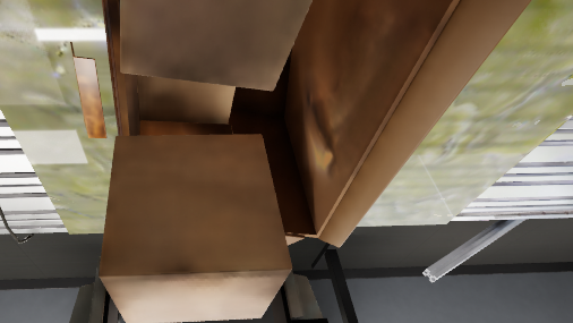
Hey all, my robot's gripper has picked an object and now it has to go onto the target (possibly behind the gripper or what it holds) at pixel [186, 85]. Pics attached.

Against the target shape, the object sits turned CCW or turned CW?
CCW
